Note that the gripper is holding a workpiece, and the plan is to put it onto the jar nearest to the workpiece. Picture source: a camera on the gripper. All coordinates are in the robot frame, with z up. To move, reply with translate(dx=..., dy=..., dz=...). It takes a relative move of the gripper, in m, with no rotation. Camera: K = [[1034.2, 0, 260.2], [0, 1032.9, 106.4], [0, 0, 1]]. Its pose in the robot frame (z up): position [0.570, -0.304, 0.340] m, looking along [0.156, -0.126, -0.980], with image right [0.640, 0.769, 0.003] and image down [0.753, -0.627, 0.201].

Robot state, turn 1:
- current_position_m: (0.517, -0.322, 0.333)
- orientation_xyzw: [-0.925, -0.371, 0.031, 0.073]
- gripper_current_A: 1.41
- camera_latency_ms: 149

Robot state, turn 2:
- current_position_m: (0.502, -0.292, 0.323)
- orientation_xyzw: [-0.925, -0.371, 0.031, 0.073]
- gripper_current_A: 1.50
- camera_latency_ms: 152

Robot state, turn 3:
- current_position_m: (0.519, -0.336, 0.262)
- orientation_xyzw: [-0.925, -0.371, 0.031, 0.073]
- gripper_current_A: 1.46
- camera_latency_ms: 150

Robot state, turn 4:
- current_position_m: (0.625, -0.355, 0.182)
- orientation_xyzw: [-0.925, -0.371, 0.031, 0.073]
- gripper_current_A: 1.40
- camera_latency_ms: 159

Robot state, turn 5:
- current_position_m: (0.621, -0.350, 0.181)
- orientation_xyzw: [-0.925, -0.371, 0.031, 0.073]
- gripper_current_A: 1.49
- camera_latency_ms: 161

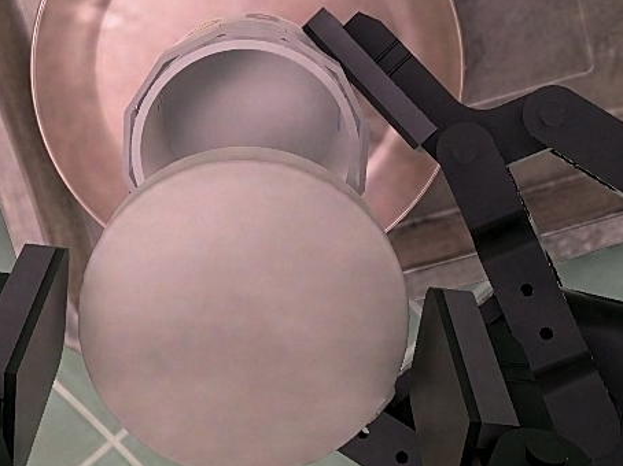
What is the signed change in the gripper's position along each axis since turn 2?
(0.119, -0.058, -0.142)
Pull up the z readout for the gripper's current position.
0.181 m
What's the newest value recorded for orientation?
[-0.925, -0.371, 0.031, 0.073]
